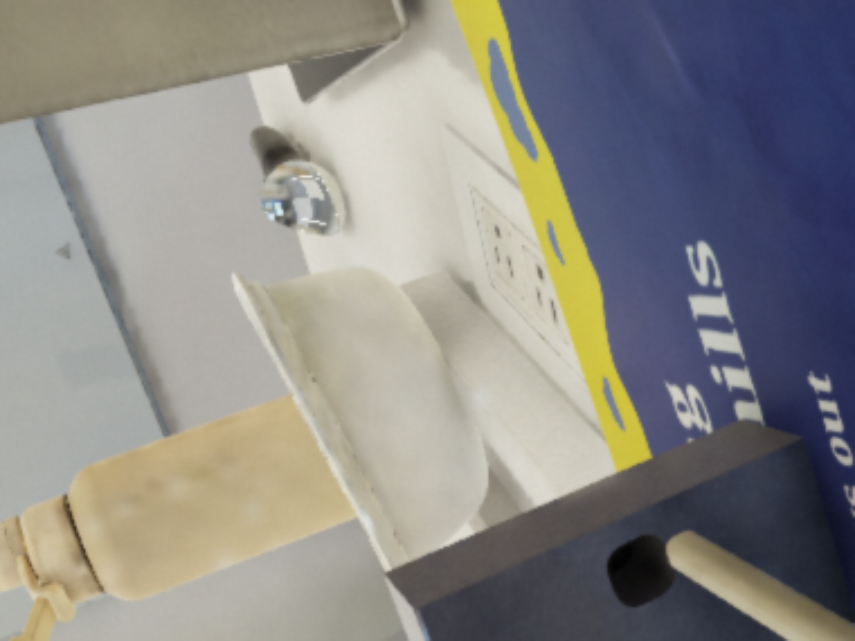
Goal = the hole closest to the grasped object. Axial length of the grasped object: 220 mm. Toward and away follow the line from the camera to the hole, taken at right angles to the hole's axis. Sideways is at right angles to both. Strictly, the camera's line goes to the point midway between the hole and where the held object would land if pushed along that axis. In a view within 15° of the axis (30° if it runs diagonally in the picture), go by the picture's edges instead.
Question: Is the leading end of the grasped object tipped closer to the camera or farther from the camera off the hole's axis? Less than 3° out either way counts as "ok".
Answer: Closer

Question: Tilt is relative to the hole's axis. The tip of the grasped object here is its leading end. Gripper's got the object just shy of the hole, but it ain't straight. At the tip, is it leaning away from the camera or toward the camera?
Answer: Toward

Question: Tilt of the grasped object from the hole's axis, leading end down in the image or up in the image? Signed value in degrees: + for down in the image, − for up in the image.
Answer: -1

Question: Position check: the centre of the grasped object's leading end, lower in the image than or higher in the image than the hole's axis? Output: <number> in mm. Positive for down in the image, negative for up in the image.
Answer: -5.8

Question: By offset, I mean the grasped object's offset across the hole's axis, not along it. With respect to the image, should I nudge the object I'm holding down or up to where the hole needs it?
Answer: down

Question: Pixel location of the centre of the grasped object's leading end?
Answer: (683, 549)

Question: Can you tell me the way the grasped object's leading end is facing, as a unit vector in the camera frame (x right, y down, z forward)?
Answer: [-0.43, -0.19, 0.88]

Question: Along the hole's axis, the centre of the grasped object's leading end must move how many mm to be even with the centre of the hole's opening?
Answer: 8.2 mm

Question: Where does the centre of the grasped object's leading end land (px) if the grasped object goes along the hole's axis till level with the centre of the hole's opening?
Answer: (660, 536)
